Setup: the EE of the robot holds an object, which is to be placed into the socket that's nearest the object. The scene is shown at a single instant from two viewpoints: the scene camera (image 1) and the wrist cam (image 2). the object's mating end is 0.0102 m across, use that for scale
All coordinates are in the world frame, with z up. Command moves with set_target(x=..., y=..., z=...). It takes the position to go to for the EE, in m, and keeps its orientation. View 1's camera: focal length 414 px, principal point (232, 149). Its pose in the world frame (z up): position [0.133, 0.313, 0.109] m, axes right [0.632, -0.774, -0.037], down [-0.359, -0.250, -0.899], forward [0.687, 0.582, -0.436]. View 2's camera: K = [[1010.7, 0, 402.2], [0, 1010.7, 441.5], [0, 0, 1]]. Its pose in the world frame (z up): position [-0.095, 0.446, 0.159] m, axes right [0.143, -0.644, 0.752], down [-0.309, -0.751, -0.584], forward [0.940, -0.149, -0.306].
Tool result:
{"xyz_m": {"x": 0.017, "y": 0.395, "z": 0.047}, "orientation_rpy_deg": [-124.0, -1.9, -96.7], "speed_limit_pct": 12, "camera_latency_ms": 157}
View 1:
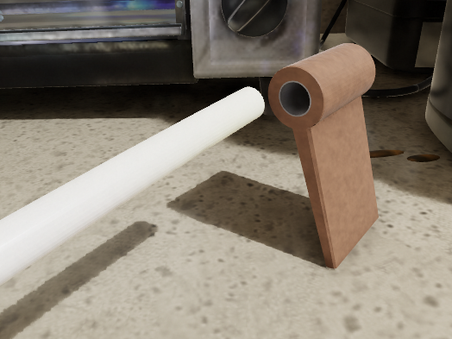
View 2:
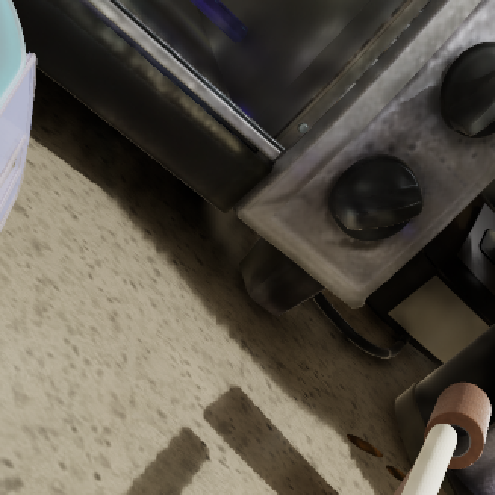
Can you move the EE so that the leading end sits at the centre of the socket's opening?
set_target(x=0.031, y=0.389, z=0.045)
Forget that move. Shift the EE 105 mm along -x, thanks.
set_target(x=-0.088, y=0.395, z=0.047)
